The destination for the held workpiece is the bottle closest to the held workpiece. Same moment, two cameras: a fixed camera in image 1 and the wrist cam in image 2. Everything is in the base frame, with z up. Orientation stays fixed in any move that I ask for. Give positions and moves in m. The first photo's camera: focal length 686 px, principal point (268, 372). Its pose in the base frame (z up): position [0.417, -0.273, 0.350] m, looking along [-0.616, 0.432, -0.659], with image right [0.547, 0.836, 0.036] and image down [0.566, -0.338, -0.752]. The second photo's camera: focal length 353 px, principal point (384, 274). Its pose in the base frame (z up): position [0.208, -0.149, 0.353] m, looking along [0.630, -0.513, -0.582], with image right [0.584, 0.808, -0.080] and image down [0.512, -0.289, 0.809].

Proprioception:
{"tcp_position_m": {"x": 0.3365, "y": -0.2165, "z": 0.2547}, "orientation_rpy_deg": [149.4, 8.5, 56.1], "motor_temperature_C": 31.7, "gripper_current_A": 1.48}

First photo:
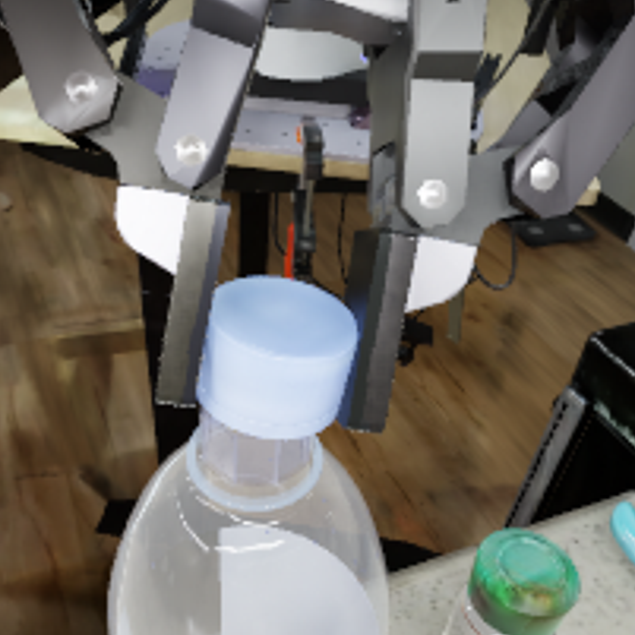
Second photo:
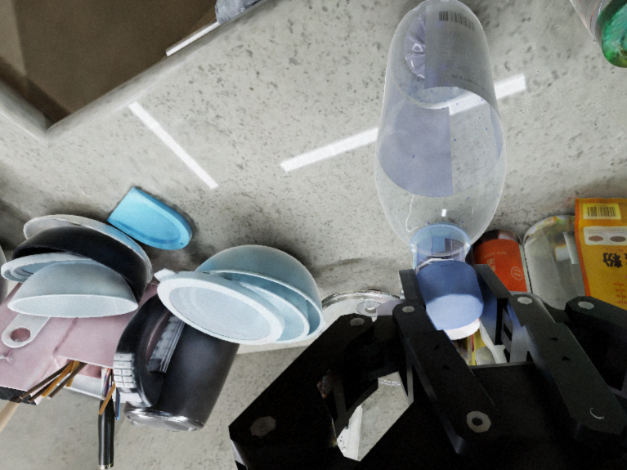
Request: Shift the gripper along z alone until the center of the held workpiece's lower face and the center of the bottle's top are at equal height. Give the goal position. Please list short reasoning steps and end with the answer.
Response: Now at {"x": 0.3365, "y": -0.2165, "z": 0.2547}
Move by {"x": 0.0000, "y": 0.0000, "z": -0.0036}
x: 0.3365 + 0.0000 = 0.3365
y: -0.2165 + 0.0000 = -0.2165
z: 0.2547 - 0.0036 = 0.2511
So: {"x": 0.3365, "y": -0.2165, "z": 0.2511}
